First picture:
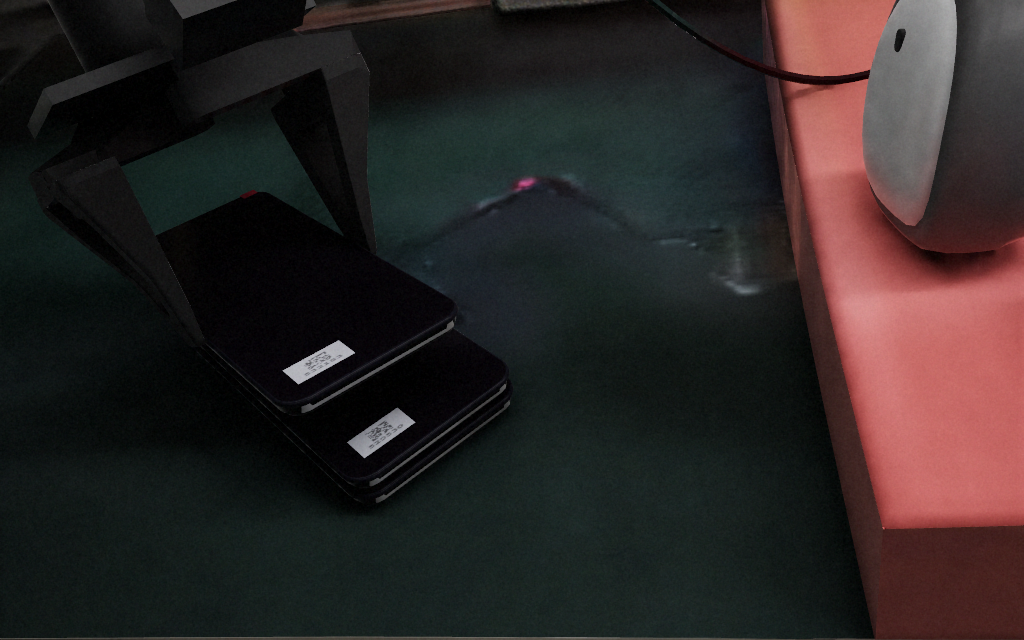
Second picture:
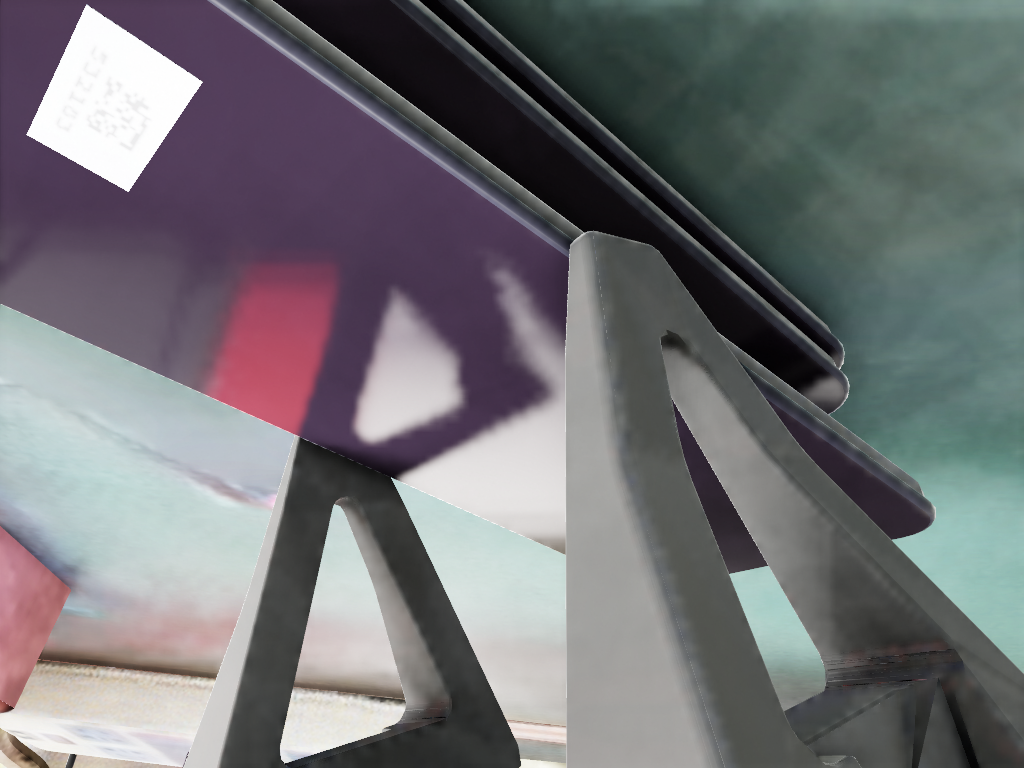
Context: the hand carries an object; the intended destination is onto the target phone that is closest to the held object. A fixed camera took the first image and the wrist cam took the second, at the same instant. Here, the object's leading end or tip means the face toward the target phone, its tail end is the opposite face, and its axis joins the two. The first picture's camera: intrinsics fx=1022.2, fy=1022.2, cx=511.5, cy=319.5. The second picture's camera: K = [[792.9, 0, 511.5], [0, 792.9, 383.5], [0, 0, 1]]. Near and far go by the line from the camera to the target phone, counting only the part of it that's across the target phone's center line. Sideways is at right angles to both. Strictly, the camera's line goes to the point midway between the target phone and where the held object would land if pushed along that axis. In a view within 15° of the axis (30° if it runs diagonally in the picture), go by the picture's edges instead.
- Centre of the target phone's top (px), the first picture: (321, 333)
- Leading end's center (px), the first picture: (276, 295)
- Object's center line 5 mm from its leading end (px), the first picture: (273, 285)
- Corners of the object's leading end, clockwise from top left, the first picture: (123, 270), (264, 205), (464, 326), (294, 424)
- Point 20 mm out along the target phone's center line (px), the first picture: (306, 296)
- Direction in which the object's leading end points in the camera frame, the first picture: [0.16, 0.82, 0.55]
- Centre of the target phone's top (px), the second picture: (441, 276)
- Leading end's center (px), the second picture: (496, 368)
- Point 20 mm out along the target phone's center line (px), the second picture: (422, 356)
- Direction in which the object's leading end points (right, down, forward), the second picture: [0.12, -0.84, 0.53]
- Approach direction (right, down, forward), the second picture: [0.11, -0.78, 0.61]
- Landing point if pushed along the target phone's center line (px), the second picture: (510, 284)
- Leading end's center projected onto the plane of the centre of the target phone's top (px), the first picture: (292, 333)
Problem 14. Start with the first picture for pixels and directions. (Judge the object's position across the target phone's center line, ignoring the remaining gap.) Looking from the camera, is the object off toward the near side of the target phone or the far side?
Far side
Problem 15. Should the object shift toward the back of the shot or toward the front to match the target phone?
Toward the front
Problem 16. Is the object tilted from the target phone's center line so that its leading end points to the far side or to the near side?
Near side
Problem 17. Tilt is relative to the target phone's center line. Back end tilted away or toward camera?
away
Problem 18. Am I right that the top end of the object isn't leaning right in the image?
No
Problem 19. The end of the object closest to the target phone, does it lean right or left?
It leans left.
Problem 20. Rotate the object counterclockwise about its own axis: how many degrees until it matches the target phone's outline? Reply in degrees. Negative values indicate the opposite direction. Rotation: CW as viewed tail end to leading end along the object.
1
